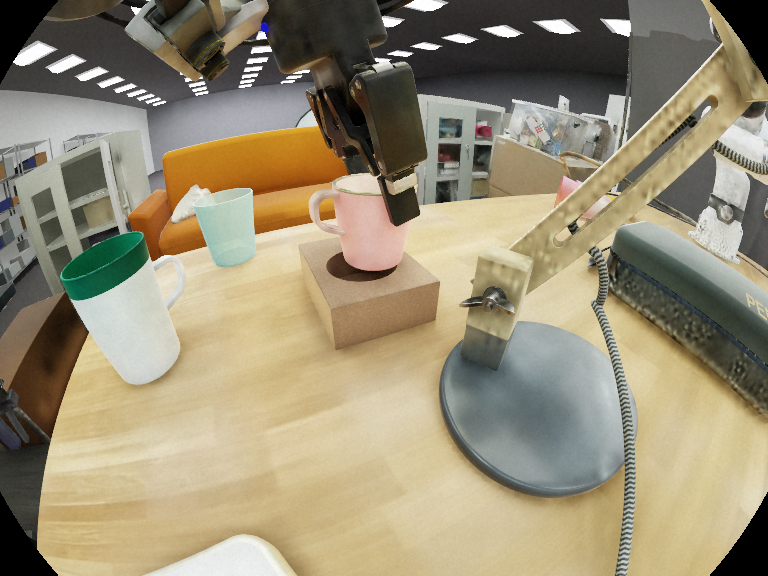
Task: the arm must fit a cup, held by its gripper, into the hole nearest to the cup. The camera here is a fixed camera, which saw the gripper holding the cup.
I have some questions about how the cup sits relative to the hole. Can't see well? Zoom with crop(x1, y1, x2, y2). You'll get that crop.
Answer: crop(280, 110, 470, 300)
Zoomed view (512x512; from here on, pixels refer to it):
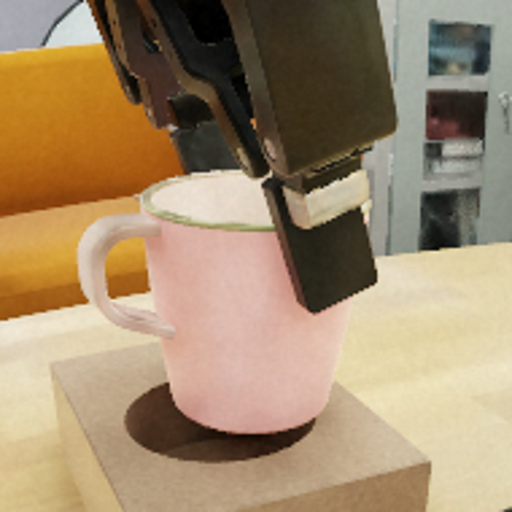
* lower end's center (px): (250, 396)
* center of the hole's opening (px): (220, 412)
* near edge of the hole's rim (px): (220, 462)
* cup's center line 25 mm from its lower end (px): (251, 325)
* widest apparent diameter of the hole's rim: 193 px
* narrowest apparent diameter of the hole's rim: 89 px
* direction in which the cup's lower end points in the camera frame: [-0.04, 0.83, 0.56]
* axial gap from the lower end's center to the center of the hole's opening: 1.7 mm
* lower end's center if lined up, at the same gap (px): (220, 407)
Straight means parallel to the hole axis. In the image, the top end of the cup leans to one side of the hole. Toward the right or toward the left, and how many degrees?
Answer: Toward the right, 2°
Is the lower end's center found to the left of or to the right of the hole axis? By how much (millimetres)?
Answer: 9.6 mm right
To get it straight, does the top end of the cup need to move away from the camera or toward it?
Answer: Away
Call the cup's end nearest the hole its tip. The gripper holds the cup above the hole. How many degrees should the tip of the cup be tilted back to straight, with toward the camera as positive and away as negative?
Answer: +2°
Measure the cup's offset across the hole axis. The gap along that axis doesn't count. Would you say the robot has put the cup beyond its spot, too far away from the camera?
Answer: Yes
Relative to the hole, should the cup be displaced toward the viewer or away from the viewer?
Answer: Toward the viewer
